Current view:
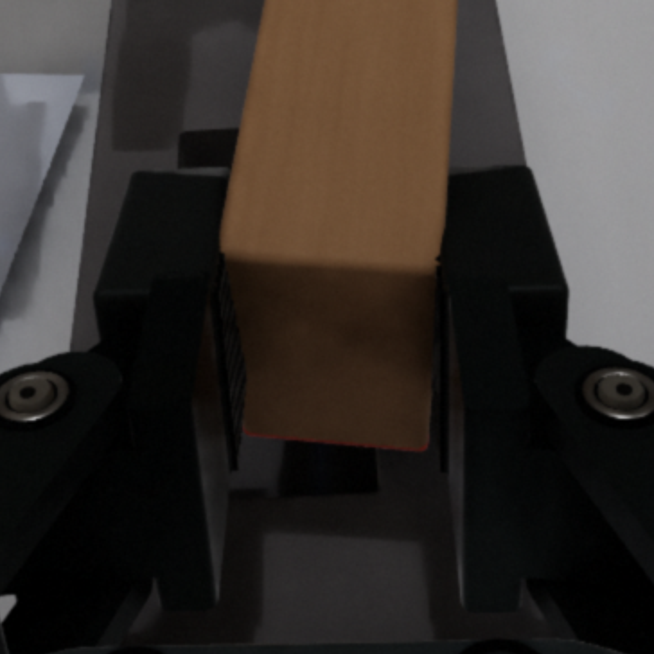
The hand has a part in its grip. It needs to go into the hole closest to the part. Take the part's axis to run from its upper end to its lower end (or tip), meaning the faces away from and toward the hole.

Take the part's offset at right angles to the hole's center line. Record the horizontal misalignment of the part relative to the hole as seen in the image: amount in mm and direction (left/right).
9.8 mm right
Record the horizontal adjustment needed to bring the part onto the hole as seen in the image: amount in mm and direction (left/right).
9.8 mm left
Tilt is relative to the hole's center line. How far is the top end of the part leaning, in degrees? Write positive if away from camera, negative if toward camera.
-2°
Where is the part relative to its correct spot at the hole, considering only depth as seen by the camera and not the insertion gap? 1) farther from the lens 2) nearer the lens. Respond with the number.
2
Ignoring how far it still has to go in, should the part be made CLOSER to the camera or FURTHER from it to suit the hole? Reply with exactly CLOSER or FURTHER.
FURTHER
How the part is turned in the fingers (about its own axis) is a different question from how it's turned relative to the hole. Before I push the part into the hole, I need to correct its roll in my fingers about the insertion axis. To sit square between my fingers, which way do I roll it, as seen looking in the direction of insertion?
Counterclockwise
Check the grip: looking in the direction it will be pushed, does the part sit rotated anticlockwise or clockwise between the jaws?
It sits rotated clockwise between the jaws.
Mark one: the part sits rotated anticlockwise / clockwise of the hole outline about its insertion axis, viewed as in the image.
clockwise
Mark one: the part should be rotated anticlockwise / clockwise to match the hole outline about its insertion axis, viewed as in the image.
anticlockwise
